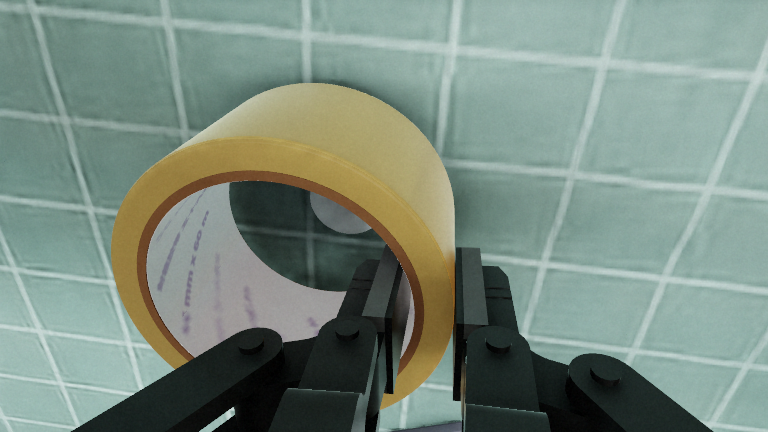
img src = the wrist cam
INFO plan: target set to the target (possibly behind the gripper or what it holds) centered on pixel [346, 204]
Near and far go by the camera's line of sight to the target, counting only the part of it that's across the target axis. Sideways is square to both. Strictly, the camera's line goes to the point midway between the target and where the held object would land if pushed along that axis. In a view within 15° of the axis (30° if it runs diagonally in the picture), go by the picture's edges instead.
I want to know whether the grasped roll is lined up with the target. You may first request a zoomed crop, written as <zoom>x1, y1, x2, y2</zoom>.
<zoom>60, 0, 480, 420</zoom>
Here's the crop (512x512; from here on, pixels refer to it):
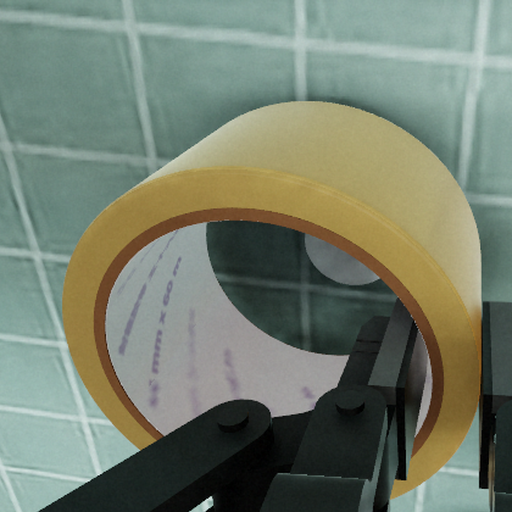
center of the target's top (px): (349, 248)
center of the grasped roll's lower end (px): (323, 257)
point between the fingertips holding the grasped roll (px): (451, 350)
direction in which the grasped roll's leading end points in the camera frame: [0.13, -0.48, 0.87]
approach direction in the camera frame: [0.12, -0.49, 0.86]
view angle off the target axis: 30.3°
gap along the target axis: 2.4 mm
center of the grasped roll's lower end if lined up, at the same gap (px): (347, 252)
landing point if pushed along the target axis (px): (325, 254)

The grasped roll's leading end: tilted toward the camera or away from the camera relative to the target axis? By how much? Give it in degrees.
0.5° away

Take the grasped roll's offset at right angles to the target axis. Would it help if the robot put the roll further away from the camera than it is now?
No

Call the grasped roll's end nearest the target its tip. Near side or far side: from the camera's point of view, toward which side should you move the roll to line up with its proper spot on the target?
Near side

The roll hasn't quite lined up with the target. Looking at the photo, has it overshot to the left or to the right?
It has overshot to the left.

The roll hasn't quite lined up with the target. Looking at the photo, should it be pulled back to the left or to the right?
It should be pulled back to the right.
